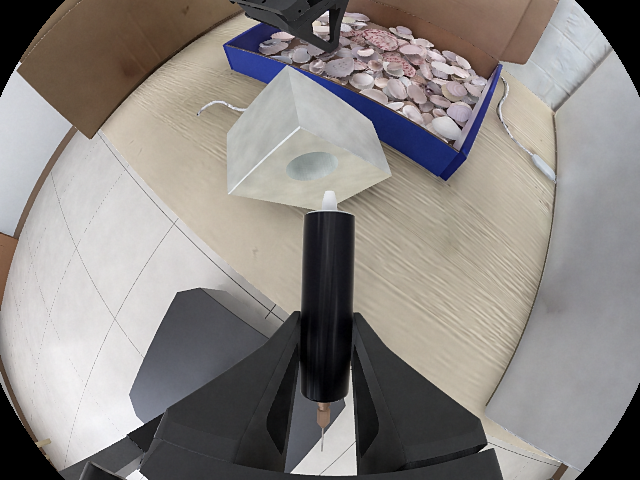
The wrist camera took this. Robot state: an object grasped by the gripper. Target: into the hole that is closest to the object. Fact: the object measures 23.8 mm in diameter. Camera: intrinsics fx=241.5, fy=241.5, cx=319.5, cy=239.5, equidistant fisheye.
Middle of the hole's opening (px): (312, 167)
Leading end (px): (329, 192)
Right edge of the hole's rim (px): (338, 161)
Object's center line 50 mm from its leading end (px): (327, 300)
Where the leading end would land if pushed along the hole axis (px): (323, 163)
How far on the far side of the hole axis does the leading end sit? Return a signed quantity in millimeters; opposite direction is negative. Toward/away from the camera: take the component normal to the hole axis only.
-1.4
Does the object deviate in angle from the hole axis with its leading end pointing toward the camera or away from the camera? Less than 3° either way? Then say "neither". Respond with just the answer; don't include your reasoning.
Toward
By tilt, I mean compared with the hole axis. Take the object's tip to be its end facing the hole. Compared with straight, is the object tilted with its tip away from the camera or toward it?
It's tilted with its tip toward the camera.
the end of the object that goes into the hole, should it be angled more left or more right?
left
